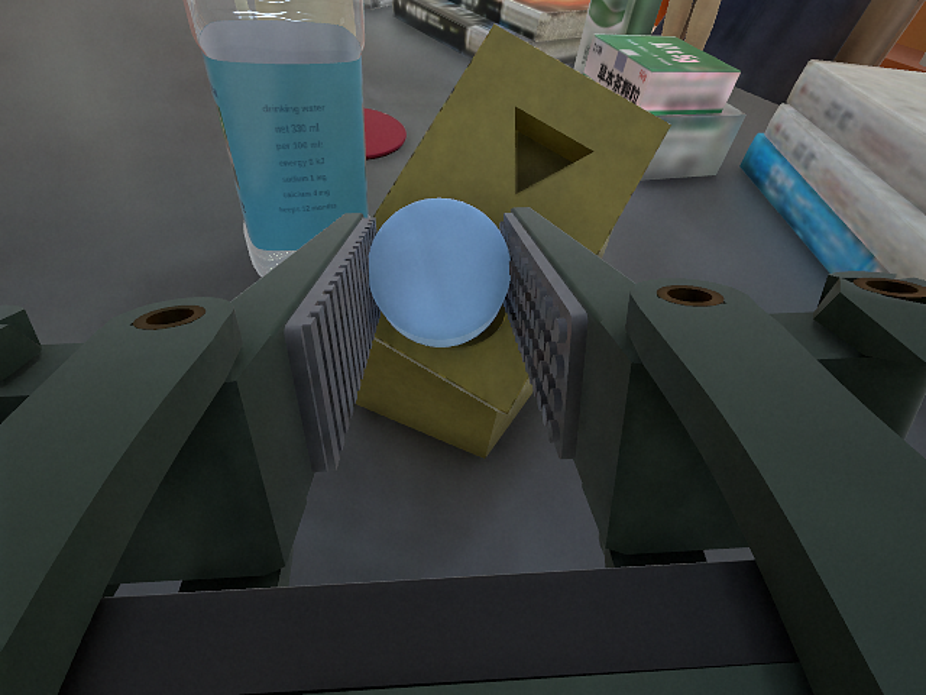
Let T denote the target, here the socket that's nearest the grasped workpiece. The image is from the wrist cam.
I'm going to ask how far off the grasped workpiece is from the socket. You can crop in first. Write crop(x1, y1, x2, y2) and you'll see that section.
crop(350, 220, 590, 460)
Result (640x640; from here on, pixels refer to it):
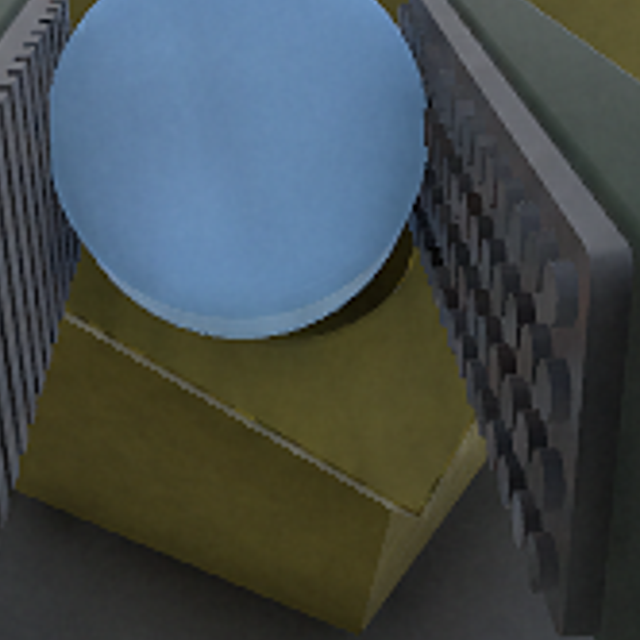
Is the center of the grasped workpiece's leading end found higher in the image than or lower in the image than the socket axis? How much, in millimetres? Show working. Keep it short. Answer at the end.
Leading end at (242,172), socket at (284,193)
Gap along the axis ≈ 19.6 mm
Pushed straight in, it lands at (243,212)
Its miss has a component of 19.8 px toward the bottom of the picture
Scale that way ≈ 9.02 px/mm
Offset = 19.8 / 9.02 = 2.2 mm
Answer: Lower, 2.2 mm
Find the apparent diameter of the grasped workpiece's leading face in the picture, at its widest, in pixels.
335 px
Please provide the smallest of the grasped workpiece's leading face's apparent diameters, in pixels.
328 px
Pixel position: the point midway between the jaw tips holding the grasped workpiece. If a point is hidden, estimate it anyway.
(238,108)
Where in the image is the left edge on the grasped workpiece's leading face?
(74,171)
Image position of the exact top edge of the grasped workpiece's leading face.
(242,8)
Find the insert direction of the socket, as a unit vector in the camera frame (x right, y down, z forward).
[-0.04, 0.10, 0.99]
